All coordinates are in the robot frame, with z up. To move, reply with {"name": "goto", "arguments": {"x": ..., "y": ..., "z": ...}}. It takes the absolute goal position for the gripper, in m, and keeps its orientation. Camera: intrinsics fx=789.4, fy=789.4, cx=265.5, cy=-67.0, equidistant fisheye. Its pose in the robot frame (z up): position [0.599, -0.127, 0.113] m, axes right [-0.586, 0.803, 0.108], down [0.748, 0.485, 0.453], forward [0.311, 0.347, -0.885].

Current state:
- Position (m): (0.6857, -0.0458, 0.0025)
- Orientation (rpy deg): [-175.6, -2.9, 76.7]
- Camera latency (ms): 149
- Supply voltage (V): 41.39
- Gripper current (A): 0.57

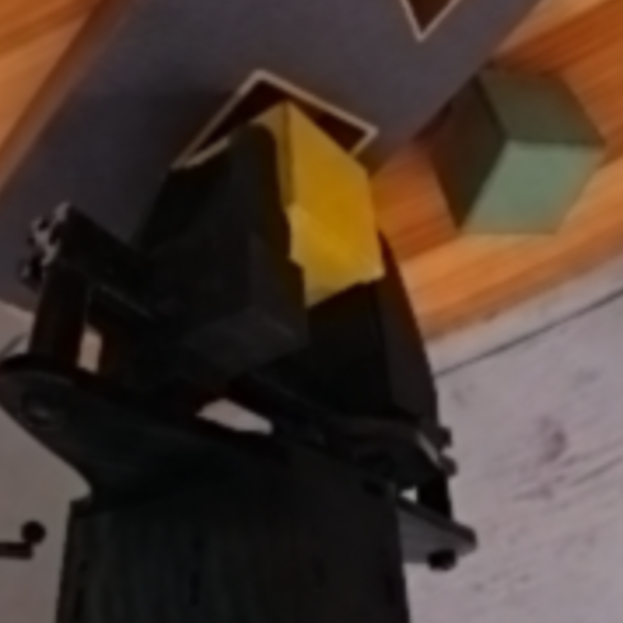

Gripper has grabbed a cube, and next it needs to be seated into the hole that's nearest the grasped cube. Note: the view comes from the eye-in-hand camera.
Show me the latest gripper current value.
0.57 A

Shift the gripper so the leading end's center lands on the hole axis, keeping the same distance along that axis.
{"name": "goto", "arguments": {"x": 0.6833, "y": -0.0478, "z": 0.0025}}
